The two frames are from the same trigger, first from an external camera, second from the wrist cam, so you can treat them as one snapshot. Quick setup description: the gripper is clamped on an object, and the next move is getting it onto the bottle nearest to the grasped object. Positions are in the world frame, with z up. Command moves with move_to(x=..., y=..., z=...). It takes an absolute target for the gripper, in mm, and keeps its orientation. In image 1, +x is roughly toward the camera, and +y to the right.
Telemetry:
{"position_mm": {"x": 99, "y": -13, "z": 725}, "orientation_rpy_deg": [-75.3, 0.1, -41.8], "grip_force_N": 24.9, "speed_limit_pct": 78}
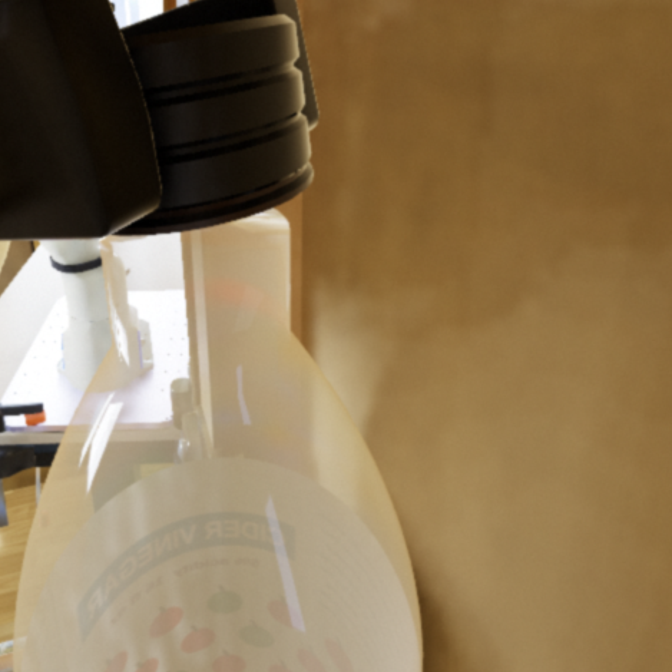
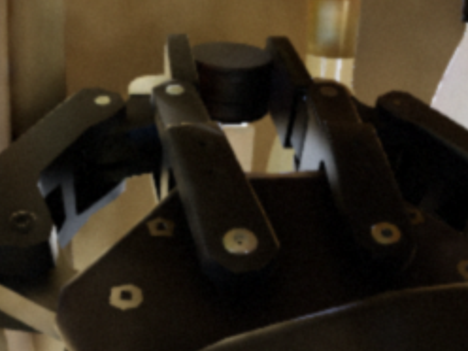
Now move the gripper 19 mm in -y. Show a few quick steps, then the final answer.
Now at {"x": 99, "y": -13, "z": 725}
Move by {"x": 0, "y": -19, "z": 0}
x: 99 + 0 = 99
y: -13 - 19 = -32
z: 725 + 0 = 725
=> move_to(x=99, y=-32, z=725)
